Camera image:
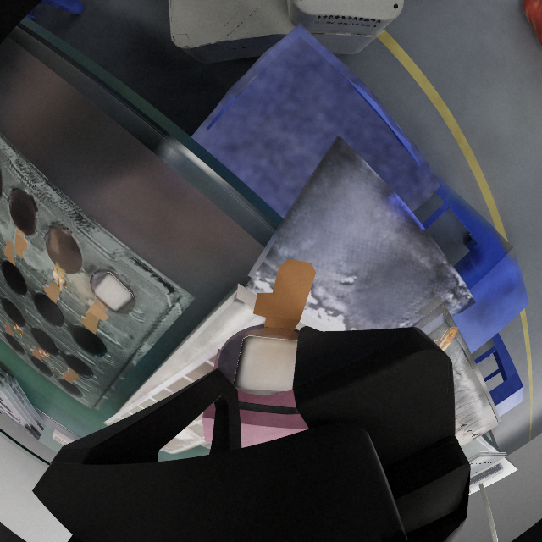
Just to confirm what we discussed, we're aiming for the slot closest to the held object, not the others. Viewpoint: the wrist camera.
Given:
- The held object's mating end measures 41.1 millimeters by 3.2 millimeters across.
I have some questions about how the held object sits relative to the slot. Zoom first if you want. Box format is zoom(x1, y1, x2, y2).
zoom(160, 220, 410, 470)
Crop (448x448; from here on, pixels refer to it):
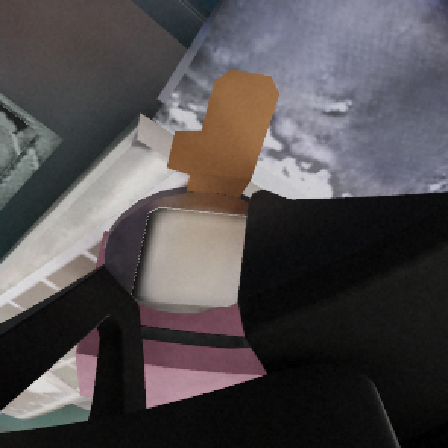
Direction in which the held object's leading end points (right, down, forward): [-0.19, 0.87, 0.45]
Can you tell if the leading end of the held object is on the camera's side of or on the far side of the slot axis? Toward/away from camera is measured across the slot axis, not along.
Camera's side
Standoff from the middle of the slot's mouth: 27 mm
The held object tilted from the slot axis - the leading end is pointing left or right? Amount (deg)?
Left, 1°
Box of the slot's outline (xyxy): [111, 321, 243, 346]
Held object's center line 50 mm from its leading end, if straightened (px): [211, 172]
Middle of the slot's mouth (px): [177, 336]
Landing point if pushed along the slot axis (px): [168, 353]
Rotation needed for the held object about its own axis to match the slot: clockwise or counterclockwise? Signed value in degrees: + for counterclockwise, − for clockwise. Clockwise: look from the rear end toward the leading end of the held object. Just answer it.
-7
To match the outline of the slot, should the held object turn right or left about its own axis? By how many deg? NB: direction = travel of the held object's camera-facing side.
Left, 7°
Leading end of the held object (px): [178, 309]
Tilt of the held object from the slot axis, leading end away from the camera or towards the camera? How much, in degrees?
Towards, 5°
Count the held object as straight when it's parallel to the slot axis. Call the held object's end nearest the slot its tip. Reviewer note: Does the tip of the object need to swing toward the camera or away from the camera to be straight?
The tip needs to swing 5° away from the camera.
